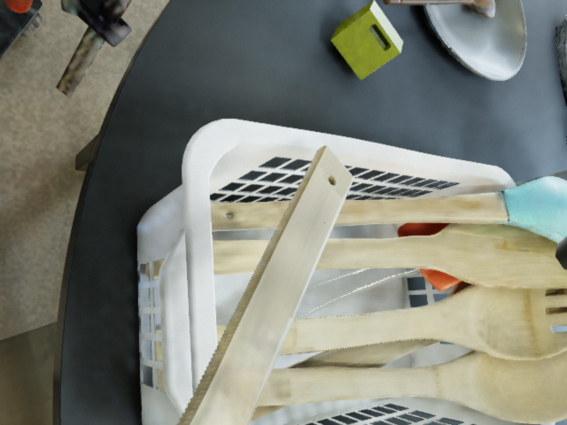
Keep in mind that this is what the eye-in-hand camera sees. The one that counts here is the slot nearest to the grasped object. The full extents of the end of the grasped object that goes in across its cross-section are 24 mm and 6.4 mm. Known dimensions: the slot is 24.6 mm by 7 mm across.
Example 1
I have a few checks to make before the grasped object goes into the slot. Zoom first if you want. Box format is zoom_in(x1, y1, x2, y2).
zoom_in(210, 0, 520, 310)
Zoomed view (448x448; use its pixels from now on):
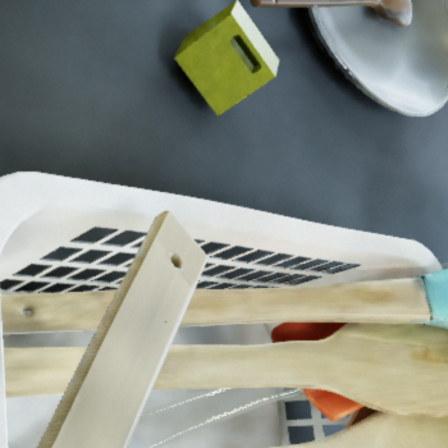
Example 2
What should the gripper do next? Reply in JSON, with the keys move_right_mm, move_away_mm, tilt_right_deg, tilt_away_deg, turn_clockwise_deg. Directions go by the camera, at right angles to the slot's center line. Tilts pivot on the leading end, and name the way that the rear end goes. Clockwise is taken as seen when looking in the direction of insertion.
{"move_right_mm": -0.1, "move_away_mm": 2.7, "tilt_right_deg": 5, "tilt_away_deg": -1, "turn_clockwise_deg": 1}
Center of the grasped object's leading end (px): (183, 236)
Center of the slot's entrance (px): (245, 54)
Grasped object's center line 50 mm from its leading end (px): (141, 316)
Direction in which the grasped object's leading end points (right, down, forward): [0.33, -0.55, 0.77]
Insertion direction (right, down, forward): [0.25, -0.56, 0.79]
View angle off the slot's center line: 17.1°
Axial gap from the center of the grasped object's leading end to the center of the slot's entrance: 221 mm
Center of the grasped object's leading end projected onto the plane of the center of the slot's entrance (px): (247, 49)
